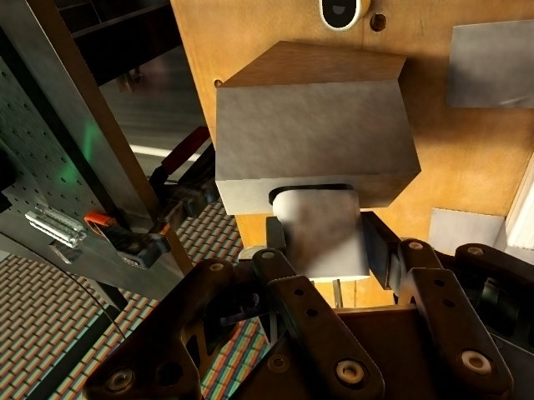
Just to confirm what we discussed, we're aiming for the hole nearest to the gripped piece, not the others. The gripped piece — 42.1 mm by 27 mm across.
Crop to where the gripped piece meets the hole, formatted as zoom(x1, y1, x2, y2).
zoom(230, 150, 410, 330)
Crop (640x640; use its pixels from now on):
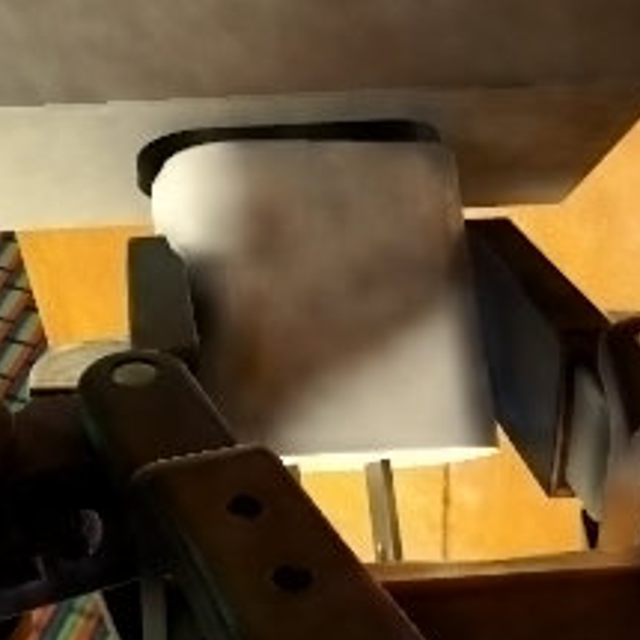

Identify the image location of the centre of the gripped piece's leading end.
(299,173)

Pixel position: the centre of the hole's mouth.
(284,164)

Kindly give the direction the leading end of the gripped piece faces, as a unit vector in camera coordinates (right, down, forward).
[-0.06, -0.95, 0.32]

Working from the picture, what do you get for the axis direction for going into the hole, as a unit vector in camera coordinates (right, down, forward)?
[-0.05, -0.92, 0.39]

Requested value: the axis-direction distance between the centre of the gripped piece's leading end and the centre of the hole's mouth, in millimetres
1.5

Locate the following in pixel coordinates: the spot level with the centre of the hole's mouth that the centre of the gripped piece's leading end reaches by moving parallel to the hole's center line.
(298,163)

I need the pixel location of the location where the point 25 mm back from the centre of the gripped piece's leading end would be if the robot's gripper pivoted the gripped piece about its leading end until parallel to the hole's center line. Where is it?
(319,339)

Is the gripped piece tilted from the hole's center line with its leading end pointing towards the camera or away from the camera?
Towards

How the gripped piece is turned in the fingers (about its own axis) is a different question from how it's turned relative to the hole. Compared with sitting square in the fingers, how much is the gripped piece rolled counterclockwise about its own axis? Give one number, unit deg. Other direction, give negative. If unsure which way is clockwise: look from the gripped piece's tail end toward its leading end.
-10

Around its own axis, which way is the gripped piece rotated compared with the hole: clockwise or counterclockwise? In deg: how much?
10° clockwise

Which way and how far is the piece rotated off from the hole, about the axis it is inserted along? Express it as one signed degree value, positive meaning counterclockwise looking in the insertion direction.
-10°
